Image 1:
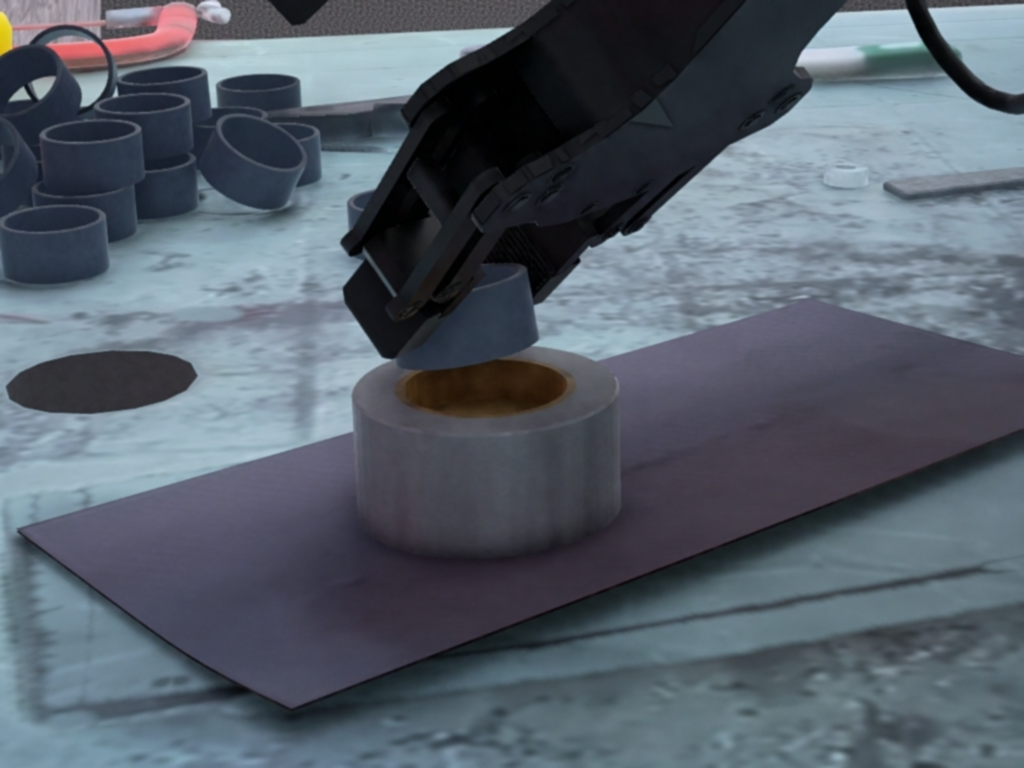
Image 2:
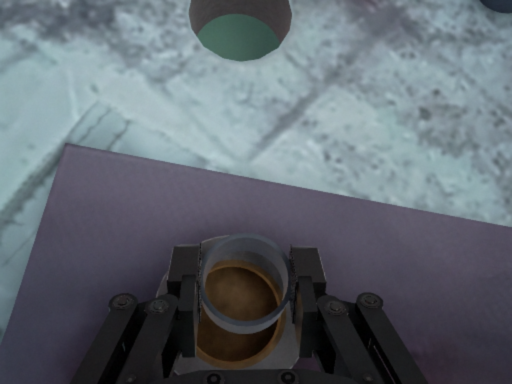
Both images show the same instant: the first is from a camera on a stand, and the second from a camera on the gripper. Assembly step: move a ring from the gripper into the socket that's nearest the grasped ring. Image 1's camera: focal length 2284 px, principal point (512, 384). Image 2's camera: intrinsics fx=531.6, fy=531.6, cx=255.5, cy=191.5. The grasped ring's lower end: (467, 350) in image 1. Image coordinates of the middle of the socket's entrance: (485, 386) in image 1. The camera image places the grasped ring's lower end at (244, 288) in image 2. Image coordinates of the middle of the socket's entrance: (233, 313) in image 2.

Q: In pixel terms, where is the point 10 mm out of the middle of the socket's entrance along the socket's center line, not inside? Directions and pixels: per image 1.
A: (483, 338)

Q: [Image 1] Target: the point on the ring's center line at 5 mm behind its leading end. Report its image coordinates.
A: (463, 326)

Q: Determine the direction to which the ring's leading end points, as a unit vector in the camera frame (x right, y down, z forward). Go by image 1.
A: [0.18, 0.96, 0.22]

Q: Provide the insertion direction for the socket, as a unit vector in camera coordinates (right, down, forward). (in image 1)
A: [0.03, 0.94, 0.34]

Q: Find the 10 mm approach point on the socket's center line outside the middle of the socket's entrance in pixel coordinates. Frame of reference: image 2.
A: (233, 313)

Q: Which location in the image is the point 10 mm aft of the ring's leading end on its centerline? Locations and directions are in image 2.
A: (245, 281)

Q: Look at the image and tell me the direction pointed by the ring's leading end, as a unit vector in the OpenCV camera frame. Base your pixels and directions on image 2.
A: [-0.05, 0.40, 0.91]

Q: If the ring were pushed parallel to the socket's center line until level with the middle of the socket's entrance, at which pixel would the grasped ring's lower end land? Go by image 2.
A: (243, 289)

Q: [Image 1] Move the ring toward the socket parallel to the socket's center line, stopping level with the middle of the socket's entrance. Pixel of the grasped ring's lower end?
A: (468, 373)

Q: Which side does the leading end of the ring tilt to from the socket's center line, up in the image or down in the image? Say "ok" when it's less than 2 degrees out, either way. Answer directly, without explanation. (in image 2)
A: Down

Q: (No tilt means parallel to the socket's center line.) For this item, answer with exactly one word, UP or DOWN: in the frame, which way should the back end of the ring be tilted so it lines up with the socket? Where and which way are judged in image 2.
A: DOWN

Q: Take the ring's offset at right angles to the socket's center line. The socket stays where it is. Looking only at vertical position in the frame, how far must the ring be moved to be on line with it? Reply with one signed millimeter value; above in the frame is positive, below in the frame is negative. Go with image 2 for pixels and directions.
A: -8 mm

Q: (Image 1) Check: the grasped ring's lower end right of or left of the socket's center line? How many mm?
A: Left, 3 mm

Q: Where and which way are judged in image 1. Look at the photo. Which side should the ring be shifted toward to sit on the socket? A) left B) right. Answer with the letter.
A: B
